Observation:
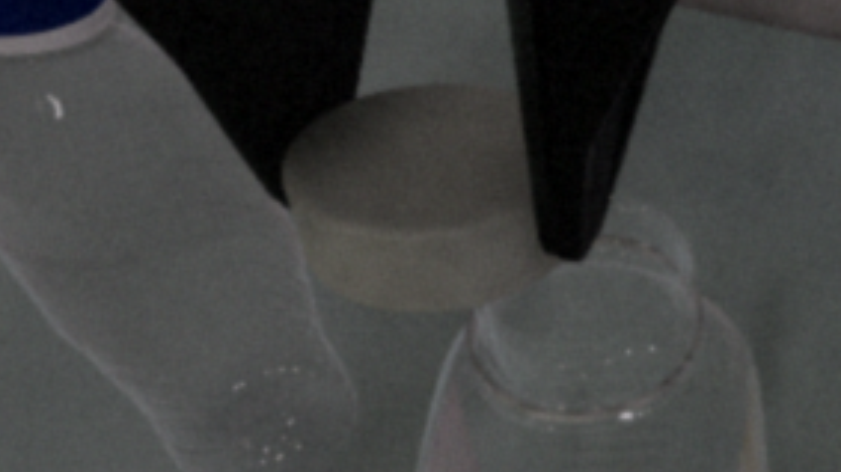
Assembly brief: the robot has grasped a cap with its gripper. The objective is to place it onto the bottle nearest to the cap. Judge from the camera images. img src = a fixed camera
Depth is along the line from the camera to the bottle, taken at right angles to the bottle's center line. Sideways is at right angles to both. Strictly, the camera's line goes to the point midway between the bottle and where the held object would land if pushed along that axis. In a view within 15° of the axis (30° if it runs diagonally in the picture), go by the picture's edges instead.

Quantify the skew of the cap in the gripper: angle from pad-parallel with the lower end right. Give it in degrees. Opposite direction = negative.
0
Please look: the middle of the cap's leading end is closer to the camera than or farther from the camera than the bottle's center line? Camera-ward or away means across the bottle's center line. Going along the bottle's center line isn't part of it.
Farther
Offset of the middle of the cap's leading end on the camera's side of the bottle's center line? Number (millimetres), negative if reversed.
-12.0
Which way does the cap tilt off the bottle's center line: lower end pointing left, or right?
Left
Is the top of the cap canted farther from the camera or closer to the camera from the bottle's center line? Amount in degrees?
5° farther
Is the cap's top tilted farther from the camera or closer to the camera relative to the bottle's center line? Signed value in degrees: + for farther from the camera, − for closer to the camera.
5
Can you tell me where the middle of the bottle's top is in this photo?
[584, 263]
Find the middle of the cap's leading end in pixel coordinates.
[451, 222]
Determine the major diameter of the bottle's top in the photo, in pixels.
223
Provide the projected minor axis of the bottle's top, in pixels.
159
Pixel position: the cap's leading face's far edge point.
[444, 151]
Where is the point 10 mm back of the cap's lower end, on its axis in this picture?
[443, 176]
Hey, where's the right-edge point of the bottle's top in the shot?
[689, 244]
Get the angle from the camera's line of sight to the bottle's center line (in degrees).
41
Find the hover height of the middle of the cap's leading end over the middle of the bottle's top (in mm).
2.9
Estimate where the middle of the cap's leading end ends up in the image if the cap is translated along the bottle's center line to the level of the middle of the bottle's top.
[454, 234]
